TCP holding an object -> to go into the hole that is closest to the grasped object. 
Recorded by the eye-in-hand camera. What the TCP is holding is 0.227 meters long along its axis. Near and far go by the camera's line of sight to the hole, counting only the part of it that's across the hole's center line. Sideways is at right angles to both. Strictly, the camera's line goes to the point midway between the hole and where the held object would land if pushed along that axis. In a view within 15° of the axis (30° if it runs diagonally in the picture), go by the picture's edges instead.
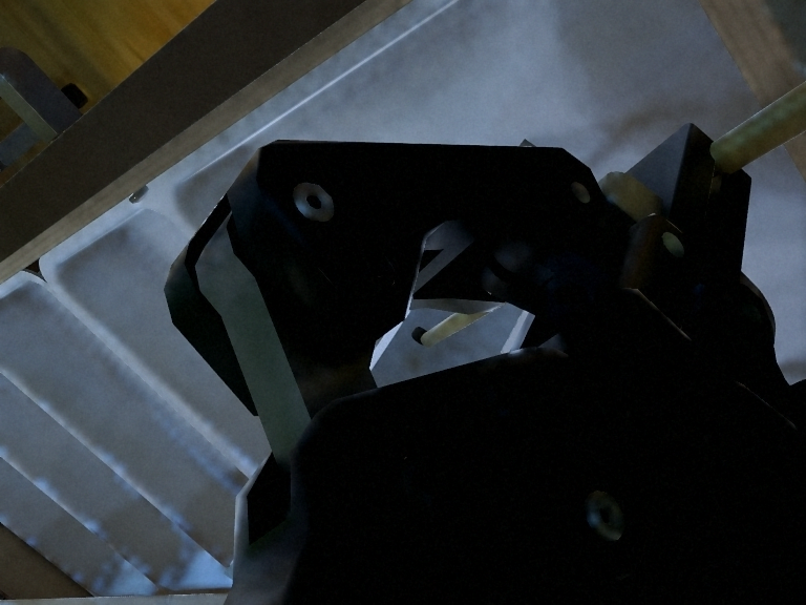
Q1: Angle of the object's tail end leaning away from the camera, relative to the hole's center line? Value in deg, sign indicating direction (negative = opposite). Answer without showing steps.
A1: -5.7
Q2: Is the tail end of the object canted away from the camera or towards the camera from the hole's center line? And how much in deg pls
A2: towards, 5.7°
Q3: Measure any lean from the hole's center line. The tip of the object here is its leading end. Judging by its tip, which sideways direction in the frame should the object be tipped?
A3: Right
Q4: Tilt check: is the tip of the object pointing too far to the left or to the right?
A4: left
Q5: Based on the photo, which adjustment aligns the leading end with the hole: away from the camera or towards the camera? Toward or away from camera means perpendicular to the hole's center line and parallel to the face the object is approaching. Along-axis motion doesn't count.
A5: away
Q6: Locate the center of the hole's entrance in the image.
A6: [421, 335]
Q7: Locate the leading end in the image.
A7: [427, 340]
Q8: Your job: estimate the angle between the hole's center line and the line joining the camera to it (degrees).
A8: 38.6°
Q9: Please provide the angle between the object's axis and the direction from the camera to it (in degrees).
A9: 34.2°
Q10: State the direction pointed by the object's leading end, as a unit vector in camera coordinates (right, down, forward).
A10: [-0.46, 0.33, 0.83]
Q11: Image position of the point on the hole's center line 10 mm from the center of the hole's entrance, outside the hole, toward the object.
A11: [435, 319]
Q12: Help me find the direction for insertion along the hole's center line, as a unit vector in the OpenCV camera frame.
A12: [-0.39, 0.50, 0.77]
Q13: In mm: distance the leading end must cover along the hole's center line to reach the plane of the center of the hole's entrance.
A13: 4.5 mm
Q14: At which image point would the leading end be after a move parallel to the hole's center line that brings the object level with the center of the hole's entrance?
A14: [421, 347]
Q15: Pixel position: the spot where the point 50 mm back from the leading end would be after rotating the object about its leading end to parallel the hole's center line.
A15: [509, 245]
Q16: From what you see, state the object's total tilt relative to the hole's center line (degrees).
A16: 11.2°
